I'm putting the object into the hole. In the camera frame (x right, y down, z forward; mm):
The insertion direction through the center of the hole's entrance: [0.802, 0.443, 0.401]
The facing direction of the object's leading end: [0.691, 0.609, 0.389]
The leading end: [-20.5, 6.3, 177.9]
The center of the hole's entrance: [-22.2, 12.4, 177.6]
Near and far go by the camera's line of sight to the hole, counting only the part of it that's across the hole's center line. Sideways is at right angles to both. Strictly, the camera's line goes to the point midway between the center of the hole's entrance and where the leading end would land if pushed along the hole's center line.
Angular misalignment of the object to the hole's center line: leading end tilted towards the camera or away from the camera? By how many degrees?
away, 1 degree
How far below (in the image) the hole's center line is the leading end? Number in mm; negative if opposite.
-6.3
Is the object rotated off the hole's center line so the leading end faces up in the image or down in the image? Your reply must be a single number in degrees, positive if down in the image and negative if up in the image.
11
